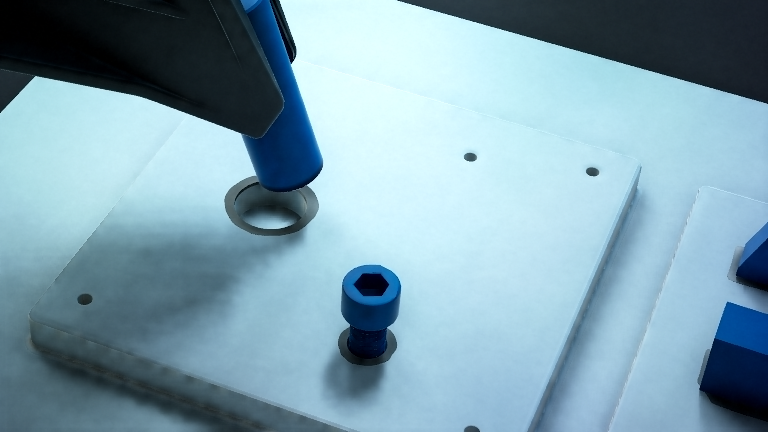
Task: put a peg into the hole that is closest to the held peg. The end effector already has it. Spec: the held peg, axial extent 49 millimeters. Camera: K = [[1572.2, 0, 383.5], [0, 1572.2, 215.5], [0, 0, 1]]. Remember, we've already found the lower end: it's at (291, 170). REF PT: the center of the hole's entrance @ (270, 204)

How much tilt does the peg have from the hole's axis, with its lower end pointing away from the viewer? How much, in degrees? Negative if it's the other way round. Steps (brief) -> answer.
Lower end at (291, 170)
10 mm back along its center line: (279, 138)
If it were straight, that would be at (292, 137)
The difference has a component of 0.7 px away from the viewer
At about 2.83 px/mm, that's 0.7 / 2.83 = 0.2 mm
Its upper end leans asin(0.2 / 10) = 1° that way, so its lower end points toward the viewer
=> -1

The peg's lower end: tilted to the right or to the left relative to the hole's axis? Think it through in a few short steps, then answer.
Lower end at (291, 170)
10 mm back along its center line: (279, 138)
If it were straight, that would be at (292, 137)
The difference has a component of 12.7 px to the left
At about 4.41 px/mm, that's 12.7 / 4.41 = 2.9 mm
Its upper end leans asin(2.9 / 10) = 17° that way, so its lower end points to the right
=> right

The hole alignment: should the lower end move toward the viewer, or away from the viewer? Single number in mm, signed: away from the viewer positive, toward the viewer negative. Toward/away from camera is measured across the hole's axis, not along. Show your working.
Lower end at (291, 170), hole at (270, 204)
Gap along the axis ≈ 10.9 mm
Pushed straight in, it lands at (290, 205)
Its miss has a component of 1.2 px toward the viewer
Scale that way ≈ 2.85 px/mm
Offset = 1.2 / 2.85 = 0.4 mm
=> 0.4

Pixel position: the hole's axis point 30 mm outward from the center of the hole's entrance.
(272, 104)

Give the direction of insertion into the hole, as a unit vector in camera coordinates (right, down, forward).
[-0.06, 0.74, 0.68]

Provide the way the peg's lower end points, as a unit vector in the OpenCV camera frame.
[0.23, 0.73, 0.65]

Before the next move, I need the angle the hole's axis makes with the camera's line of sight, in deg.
48

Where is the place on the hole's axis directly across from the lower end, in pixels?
(271, 169)

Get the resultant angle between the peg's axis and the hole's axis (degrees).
17
